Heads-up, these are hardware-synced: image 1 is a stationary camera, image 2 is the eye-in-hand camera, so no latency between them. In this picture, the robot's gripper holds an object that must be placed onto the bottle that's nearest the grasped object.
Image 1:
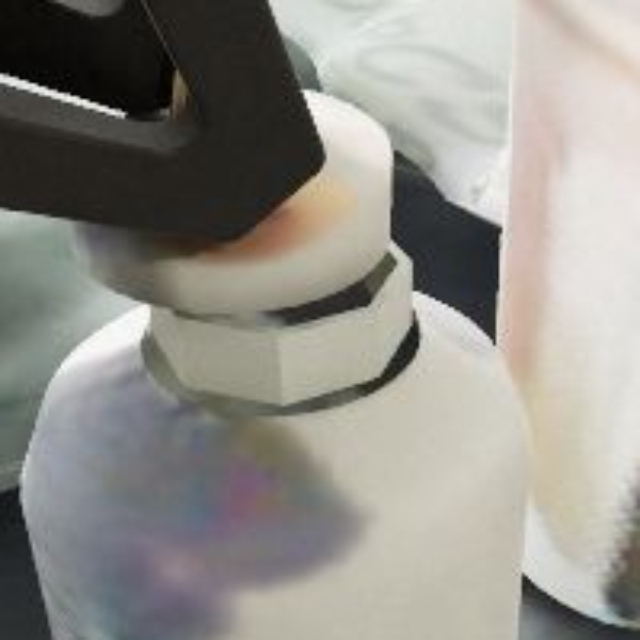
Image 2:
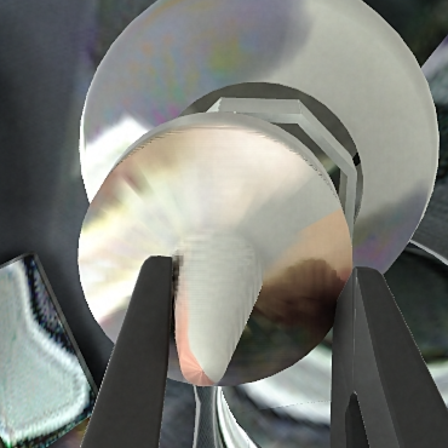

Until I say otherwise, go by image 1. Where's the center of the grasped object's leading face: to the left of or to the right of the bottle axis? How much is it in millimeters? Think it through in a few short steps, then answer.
Leading end at (237, 235), bottle at (281, 263)
Gap along the axis ≈ 1.8 mm
Pushed straight on, it lands at (238, 247)
Its miss has a component of 41.2 px left
Scale that way ≈ 8.46 px/mm
Offset = 41.2 / 8.46 = 4.9 mm
=> Left, 4.9 mm

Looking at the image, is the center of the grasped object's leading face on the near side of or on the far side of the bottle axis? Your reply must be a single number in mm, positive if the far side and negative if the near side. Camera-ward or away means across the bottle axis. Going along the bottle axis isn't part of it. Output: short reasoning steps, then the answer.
Image 1: leading end at (237, 235), bottle at (281, 263)
Image 2: leading end at (218, 232), bottle at (256, 208)
Let g be the gap along the axis, d the offset away from image 1's camera, and s the offset to the right in image 1
s ≈ -4.9 mm
In image 1 it looks 3.8 mm out along the axis: 0.85 g + 0.53 d + 0.01 s = 3.8
In image 2 it looks -5.6 mm across the axis (right is positive): -0.94 d + 0.34 s = -5.6
Solving: g = 1.9 mm, d = 4.2 mm
=> 4.2

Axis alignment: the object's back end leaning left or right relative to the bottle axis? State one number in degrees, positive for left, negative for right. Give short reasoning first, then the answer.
Leading end at (237, 235)
10 mm back along its center line: (233, 165)
If it were straight, that would be at (231, 165)
The difference has a component of 1.9 px right
At about 8.85 px/mm, that's 1.9 / 8.85 = 0.2 mm
Its back end leans asin(0.2 / 10) = 1° that way, so its leading end points left
=> -1
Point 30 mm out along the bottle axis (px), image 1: (266, 37)
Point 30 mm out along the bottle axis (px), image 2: (255, 294)
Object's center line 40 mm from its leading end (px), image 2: (203, 362)
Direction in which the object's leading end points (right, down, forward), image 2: [0.02, -0.29, 0.96]
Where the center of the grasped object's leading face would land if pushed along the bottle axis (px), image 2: (219, 228)
